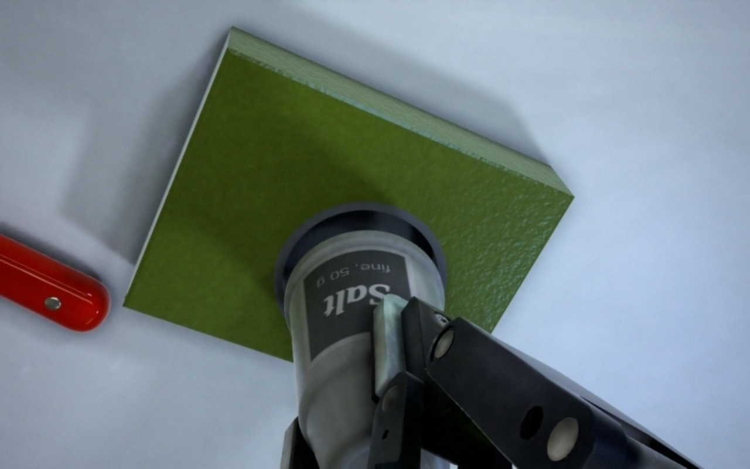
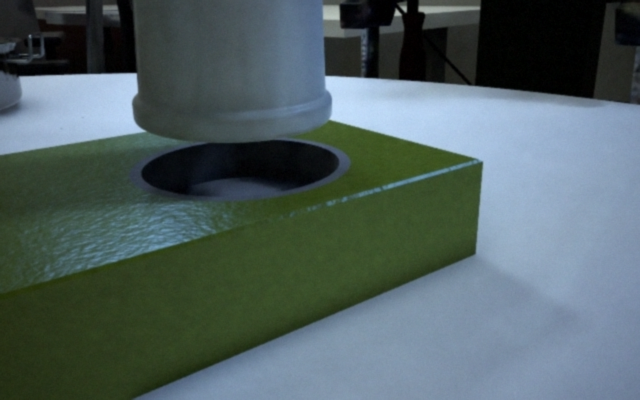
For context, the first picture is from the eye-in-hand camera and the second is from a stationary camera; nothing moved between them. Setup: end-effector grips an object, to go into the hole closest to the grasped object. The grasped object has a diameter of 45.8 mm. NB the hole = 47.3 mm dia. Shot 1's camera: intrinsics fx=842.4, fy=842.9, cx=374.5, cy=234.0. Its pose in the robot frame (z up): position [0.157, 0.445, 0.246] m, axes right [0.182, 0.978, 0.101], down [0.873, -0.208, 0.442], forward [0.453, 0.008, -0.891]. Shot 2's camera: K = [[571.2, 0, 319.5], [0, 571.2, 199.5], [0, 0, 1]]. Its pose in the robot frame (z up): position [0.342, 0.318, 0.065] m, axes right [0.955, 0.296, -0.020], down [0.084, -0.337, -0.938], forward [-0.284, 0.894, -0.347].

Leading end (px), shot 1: (363, 298)
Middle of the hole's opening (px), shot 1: (361, 281)
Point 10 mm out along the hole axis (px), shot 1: (364, 298)
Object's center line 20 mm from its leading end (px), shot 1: (369, 338)
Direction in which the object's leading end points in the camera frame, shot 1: [-0.09, -0.48, 0.87]
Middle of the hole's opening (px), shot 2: (242, 163)
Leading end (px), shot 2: (235, 116)
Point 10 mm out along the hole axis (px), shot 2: (239, 123)
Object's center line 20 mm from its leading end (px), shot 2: (230, 29)
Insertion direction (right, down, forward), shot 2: [0.02, 0.94, 0.35]
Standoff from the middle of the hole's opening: 11.4 mm
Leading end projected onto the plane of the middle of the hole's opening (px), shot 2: (238, 163)
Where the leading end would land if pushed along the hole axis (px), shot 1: (360, 278)

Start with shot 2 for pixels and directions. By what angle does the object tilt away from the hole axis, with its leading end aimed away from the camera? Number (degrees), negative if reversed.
2

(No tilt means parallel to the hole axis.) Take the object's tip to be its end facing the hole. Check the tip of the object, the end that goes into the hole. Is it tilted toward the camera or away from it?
Away from it

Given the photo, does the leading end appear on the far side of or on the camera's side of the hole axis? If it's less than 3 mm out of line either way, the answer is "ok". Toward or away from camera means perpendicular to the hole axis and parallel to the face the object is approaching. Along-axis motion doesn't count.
ok

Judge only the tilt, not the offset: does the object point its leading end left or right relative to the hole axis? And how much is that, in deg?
Left, 1 deg

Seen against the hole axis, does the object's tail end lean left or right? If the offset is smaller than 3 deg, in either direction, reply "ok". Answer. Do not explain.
ok

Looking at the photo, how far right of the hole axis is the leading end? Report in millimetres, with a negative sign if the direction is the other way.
-0.9

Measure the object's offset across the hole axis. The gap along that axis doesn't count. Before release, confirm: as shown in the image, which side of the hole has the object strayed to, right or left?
Left

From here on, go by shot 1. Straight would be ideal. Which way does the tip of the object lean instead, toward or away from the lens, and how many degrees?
Toward the lens, 2°
